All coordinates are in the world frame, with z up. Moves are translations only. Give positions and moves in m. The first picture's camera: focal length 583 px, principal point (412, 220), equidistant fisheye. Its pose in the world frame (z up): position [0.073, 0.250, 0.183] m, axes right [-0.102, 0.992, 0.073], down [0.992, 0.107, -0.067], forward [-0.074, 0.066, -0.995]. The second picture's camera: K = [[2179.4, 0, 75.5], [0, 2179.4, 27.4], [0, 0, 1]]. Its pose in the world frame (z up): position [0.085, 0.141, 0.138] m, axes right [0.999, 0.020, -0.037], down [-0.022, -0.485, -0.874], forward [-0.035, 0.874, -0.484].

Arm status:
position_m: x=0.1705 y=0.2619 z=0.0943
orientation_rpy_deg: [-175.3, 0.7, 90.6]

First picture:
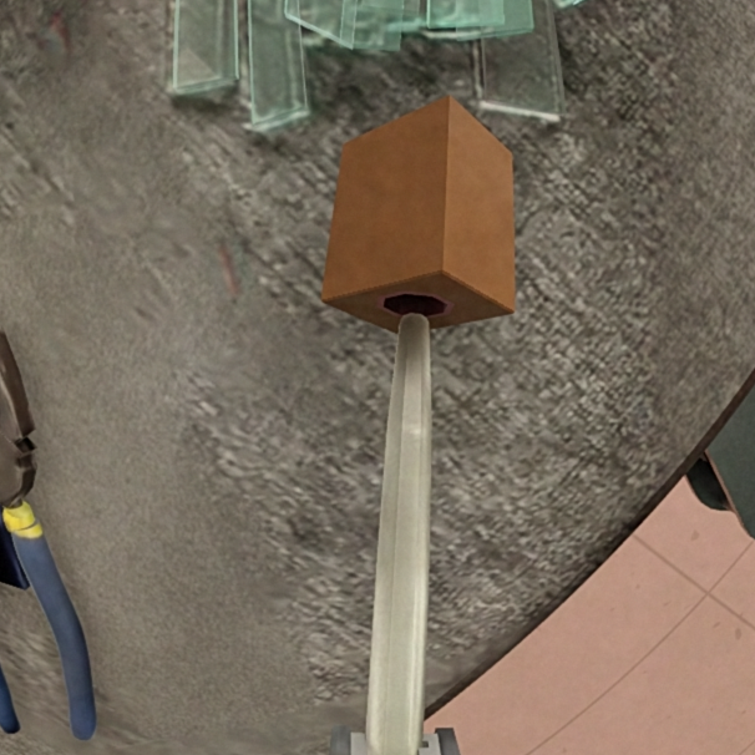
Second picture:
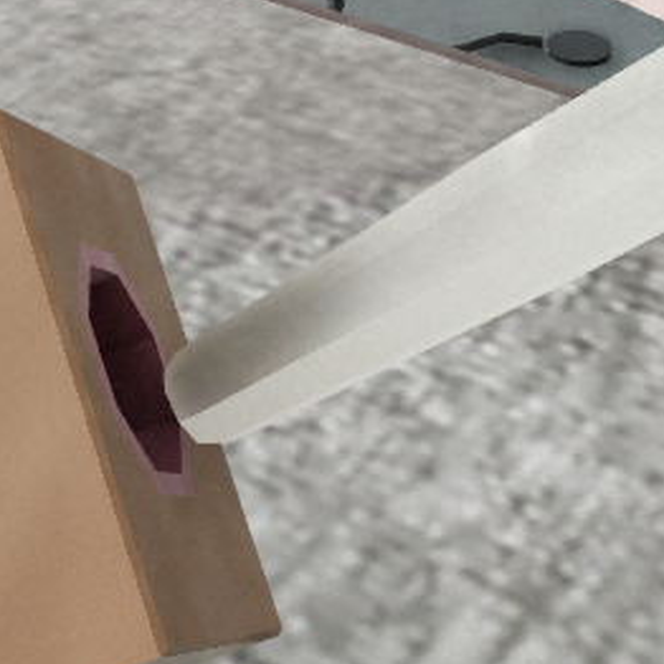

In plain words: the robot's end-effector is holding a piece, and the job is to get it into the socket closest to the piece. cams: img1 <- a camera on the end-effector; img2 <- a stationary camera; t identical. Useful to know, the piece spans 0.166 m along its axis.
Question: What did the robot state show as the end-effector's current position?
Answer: x=0.1705 y=0.2619 z=0.0943
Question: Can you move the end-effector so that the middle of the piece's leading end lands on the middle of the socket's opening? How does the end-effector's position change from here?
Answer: x=-0.0035 y=-0.0005 z=0.0037
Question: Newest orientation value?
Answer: [-175.3, 0.7, 90.6]
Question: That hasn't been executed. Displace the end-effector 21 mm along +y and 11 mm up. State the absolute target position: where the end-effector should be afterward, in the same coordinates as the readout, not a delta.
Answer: x=0.1705 y=0.2829 z=0.1053
